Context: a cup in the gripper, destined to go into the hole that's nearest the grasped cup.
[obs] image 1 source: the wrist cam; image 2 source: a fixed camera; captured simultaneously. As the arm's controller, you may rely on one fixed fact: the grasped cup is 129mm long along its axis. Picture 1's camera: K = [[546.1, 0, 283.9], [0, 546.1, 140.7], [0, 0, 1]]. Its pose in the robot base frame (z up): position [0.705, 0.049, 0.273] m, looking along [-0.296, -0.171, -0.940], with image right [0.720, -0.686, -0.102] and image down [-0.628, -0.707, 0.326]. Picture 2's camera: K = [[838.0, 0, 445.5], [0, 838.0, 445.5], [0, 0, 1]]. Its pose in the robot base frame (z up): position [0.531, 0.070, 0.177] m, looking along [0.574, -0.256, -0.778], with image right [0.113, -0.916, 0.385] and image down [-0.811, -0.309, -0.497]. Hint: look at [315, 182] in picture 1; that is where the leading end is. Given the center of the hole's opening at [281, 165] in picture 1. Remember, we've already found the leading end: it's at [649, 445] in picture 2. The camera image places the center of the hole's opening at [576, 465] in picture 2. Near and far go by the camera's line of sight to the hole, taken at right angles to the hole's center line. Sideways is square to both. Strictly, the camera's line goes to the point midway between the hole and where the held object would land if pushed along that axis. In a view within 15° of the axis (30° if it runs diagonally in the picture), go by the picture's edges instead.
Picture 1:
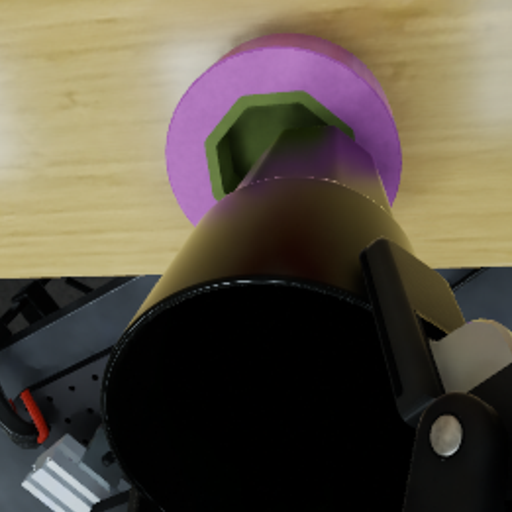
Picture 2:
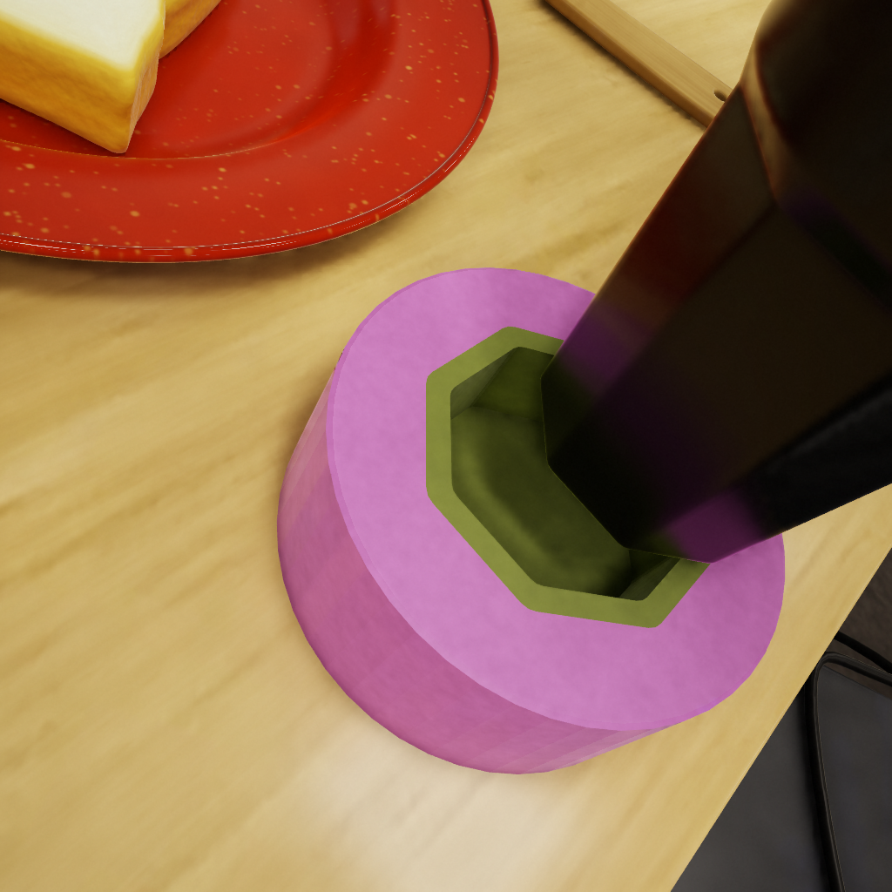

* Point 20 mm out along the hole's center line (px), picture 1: [275, 183]
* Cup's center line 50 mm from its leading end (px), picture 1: [306, 241]
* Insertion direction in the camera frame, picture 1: [0.10, -0.33, 0.94]
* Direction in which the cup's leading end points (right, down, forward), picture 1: [0.11, -0.33, 0.94]
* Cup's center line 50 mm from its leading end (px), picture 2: [828, 292]
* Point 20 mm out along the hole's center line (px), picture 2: [632, 412]
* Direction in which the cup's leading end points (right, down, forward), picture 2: [-0.38, 0.49, 0.79]
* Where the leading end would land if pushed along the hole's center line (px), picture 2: [636, 456]
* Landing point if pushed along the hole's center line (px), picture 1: [315, 177]
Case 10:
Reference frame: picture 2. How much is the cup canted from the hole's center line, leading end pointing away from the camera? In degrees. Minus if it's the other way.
1
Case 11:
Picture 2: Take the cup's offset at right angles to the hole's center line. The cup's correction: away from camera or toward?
Toward the camera.
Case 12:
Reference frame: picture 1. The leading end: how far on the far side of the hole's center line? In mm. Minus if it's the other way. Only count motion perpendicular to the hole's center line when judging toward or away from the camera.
2
